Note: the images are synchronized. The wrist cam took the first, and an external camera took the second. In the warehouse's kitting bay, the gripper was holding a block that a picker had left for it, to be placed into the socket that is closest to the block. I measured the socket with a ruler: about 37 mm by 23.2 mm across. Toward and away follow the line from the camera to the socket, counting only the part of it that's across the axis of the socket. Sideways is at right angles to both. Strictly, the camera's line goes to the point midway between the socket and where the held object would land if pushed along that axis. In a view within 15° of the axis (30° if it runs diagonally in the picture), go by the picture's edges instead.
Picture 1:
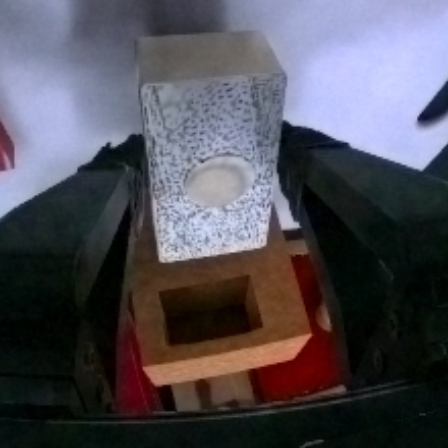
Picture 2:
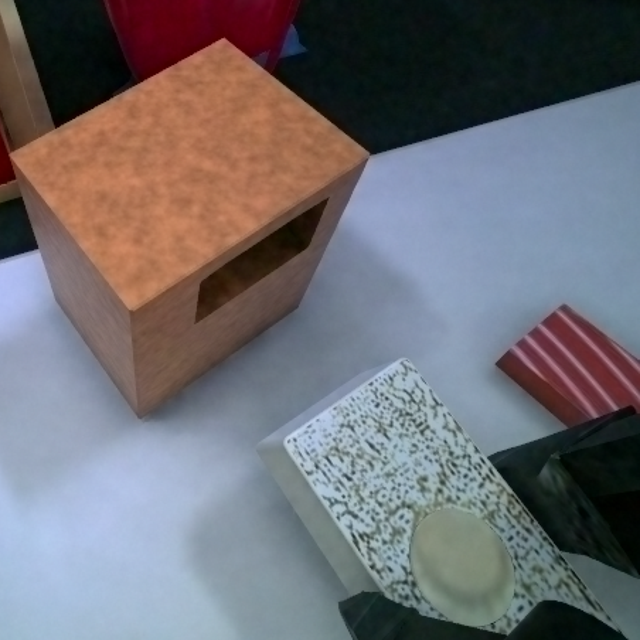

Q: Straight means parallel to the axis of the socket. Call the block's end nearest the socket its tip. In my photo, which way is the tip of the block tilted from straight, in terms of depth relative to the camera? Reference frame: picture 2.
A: Toward the camera
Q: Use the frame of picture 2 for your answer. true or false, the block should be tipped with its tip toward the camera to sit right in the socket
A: false
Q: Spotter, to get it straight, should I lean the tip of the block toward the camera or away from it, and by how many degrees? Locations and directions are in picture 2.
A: Away from the camera, 9°
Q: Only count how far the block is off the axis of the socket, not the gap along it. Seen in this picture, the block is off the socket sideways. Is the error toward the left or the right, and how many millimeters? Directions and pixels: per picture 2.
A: Toward the left, 10.9 mm
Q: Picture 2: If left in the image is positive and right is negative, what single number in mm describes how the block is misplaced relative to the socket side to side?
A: +10.9 mm
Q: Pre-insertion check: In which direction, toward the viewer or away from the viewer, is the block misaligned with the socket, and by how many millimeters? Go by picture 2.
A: Away from the viewer, 16.6 mm
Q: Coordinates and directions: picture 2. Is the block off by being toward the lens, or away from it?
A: Away from the lens, 16.6 mm.
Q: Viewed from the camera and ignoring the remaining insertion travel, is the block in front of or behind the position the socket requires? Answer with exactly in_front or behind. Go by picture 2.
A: behind
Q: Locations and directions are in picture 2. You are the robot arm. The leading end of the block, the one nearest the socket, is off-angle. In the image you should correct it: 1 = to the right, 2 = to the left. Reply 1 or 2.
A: 2
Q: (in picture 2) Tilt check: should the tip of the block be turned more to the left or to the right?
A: left
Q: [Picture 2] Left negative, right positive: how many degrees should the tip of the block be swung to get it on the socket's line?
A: -7°
